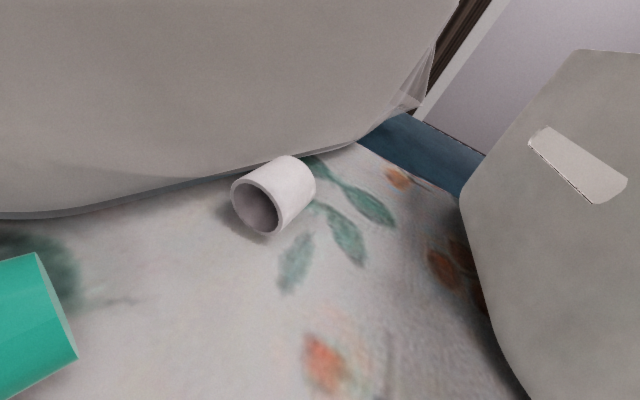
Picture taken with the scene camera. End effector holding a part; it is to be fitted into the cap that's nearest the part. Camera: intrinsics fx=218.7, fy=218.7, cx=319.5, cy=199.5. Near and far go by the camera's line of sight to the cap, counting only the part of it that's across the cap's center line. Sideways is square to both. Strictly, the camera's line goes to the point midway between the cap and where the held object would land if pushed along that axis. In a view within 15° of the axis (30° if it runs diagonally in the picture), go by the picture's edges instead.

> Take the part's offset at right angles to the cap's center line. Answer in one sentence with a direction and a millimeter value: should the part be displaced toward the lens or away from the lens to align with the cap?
It should be displaced 7.8 mm away from the lens.
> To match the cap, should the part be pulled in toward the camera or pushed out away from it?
Pushed out
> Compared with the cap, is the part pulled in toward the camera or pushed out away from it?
Pulled in
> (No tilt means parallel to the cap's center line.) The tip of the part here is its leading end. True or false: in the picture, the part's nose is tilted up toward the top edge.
False
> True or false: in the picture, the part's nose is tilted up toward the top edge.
False
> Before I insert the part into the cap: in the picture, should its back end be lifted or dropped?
Dropped
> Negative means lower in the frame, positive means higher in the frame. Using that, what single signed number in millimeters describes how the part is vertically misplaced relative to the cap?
+7.1 mm
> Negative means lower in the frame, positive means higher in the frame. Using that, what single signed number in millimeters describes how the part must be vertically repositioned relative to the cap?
-7.1 mm
